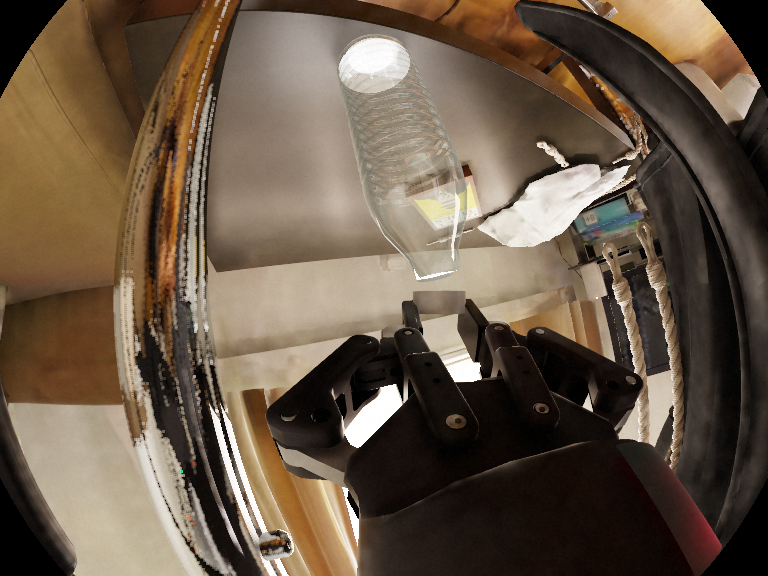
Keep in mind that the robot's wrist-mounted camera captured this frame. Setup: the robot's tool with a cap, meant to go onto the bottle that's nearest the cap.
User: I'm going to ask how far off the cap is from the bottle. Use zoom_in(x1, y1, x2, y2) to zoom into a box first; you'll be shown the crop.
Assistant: zoom_in(390, 250, 490, 350)
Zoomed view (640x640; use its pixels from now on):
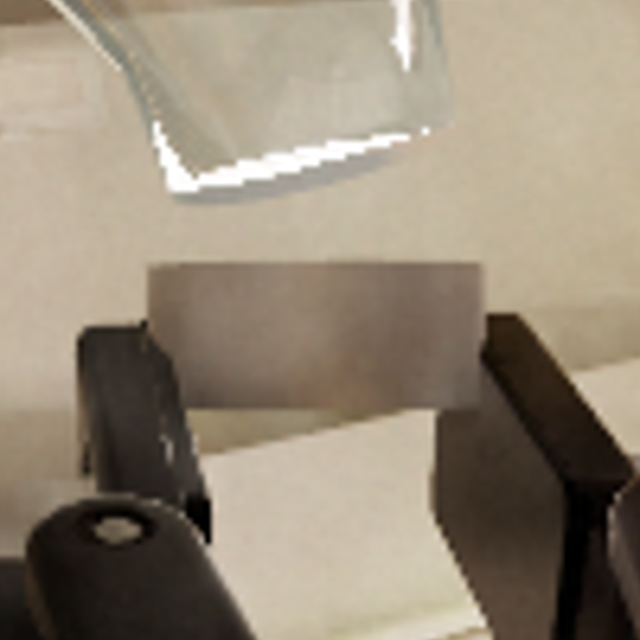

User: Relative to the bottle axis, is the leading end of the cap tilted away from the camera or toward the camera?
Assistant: toward

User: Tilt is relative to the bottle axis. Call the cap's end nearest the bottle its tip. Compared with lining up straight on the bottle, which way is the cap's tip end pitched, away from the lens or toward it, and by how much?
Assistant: Toward the lens, 5°

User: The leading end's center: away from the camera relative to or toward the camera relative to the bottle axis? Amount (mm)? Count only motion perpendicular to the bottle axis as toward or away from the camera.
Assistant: Hard to tell from this view: probably between 1.0 mm toward and 12.0 mm away. A closer look or another angle would help.

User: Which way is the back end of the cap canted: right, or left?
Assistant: It's canted left.

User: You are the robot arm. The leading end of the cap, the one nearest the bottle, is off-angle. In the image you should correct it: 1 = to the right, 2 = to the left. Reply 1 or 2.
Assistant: 2

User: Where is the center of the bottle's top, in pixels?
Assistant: [315, 163]

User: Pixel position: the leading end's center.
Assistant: [314, 265]

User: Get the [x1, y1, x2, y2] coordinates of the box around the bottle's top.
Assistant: [170, 115, 458, 207]

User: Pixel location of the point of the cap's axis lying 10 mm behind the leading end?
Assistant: [315, 380]

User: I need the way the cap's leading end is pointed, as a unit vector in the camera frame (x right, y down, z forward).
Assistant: [0.00, -1.00, 0.04]

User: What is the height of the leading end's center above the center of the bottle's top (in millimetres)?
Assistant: 7.5 mm

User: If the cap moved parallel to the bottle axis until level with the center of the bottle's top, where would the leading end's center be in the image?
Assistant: [293, 183]
